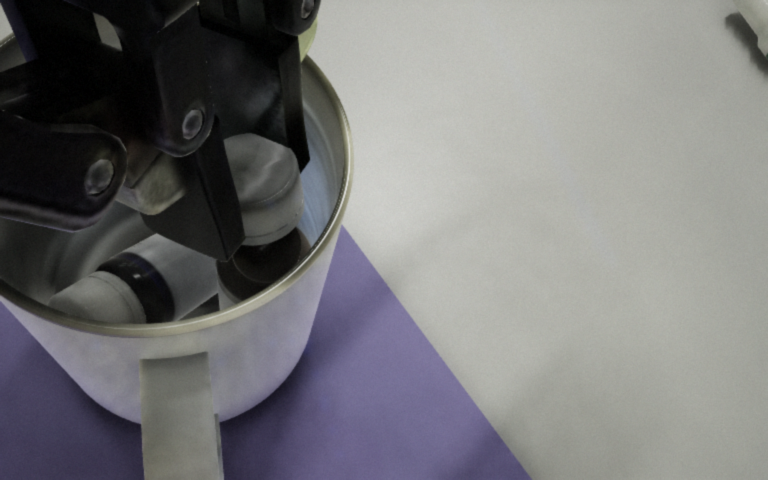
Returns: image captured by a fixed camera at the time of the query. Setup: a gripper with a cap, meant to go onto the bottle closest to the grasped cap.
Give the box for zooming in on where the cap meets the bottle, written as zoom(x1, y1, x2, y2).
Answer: zoom(170, 140, 340, 310)
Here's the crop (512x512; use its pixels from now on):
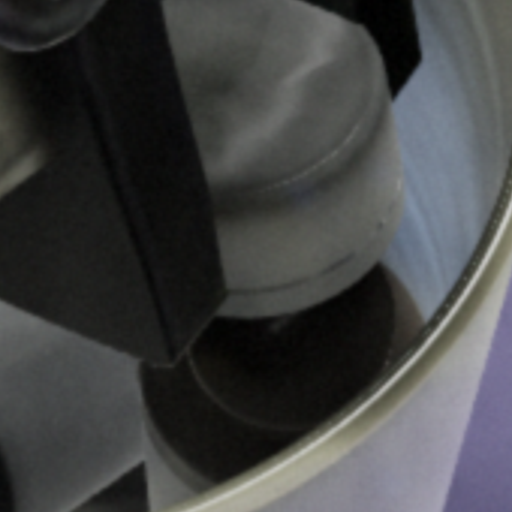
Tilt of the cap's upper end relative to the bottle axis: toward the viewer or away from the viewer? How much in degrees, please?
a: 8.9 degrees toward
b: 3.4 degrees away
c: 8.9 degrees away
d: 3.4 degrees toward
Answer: c
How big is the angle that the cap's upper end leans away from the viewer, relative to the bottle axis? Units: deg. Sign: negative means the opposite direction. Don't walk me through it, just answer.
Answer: 8.9
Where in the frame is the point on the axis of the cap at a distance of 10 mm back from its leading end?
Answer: (241, 116)
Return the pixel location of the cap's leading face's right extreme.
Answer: (405, 196)
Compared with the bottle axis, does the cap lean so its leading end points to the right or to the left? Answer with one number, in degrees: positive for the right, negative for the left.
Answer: 9.7
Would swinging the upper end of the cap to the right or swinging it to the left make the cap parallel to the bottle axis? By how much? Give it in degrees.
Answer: 9.7 degrees right
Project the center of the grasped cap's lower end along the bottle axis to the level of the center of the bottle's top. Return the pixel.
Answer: (260, 252)
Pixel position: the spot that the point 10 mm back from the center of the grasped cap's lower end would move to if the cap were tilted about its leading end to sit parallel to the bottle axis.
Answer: (264, 135)
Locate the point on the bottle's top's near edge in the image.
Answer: (286, 408)
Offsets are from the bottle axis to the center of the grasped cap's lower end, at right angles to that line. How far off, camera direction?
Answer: 5.1 mm too far from the camera.
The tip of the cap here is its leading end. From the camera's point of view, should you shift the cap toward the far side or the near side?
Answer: The near side
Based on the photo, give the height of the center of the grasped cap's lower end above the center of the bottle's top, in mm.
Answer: 8.3
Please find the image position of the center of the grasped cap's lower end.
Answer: (262, 202)
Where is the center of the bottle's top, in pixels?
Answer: (291, 312)
